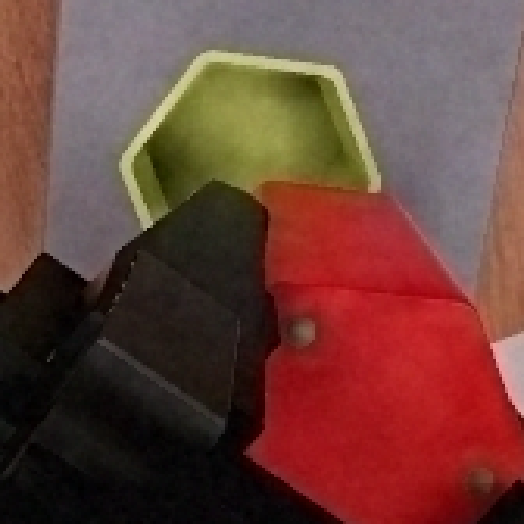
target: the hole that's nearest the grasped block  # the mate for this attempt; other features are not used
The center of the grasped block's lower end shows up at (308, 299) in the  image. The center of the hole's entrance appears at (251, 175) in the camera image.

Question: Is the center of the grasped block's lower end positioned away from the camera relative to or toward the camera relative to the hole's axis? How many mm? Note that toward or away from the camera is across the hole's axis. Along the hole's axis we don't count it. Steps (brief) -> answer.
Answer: Leading end at (308, 299), hole at (251, 175)
Gap along the axis ≈ 16.9 mm
Pushed straight in, it lands at (292, 255)
Its miss has a component of 89.0 px away from the camera
Scale that way ≈ 4.97 px/mm
Offset = 89.0 / 4.97 = 17.9 mm
Final answer: Away, 17.9 mm
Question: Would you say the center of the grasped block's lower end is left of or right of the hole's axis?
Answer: Right
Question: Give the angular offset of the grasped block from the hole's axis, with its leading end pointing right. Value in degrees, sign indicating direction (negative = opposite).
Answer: +4
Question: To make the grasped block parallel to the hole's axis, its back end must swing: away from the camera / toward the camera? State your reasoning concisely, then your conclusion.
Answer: Leading end at (308, 299)
30 mm back along its center line: (329, 410)
If it were straight, that would be at (350, 419)
The difference has a component of 15.7 px toward the camera
At about 7.09 px/mm, that's 15.7 / 7.09 = 2.2 mm
Its back end leans asin(2.2 / 30) = 4° that way, so its leading end points away from the camera
Final answer: Away
